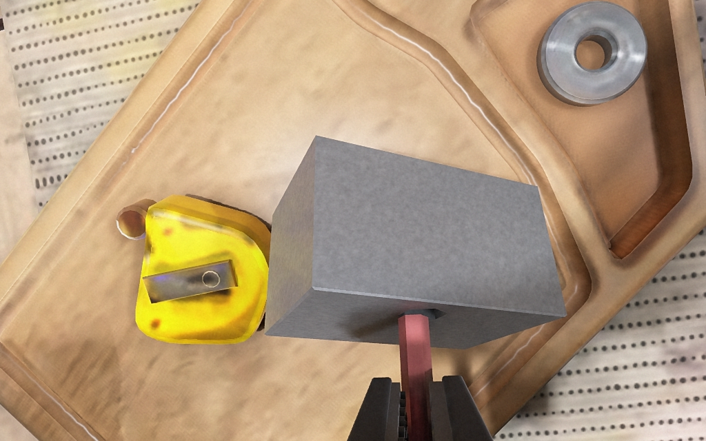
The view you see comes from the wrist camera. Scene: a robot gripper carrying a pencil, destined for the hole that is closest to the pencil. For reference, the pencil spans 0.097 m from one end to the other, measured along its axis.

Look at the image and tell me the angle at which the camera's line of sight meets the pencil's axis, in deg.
77°
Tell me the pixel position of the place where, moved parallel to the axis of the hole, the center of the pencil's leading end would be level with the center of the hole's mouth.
(412, 312)
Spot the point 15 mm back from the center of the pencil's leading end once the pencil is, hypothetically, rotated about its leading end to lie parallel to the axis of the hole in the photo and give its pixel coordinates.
(417, 379)
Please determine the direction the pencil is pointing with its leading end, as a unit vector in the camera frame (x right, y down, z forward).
[-0.01, -0.90, 0.43]
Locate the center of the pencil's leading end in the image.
(413, 317)
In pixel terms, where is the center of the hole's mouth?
(422, 314)
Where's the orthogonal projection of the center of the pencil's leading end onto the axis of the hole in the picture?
(423, 319)
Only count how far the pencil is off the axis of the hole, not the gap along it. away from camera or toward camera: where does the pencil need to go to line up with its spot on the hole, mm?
away from camera, 2.3 mm
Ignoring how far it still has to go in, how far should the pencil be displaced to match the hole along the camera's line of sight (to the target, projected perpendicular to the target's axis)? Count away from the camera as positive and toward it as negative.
+2.3 mm
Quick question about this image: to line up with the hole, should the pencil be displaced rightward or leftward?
It should be displaced rightward.
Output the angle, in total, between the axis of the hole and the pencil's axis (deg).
1°
